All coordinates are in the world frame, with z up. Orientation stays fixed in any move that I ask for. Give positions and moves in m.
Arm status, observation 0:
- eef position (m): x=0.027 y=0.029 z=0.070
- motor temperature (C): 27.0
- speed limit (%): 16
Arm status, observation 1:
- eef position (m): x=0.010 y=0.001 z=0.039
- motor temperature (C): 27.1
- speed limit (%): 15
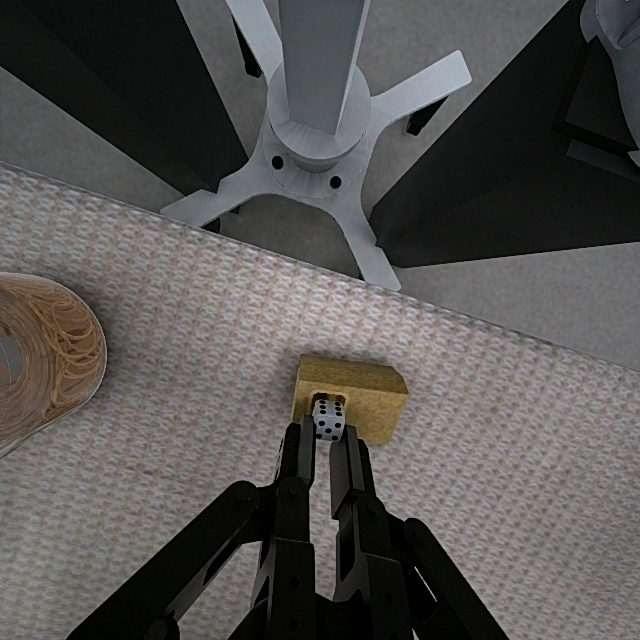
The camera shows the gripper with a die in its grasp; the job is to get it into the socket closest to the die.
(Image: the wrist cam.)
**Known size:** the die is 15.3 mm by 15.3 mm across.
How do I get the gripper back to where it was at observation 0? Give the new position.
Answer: x=0.027 y=0.029 z=0.070
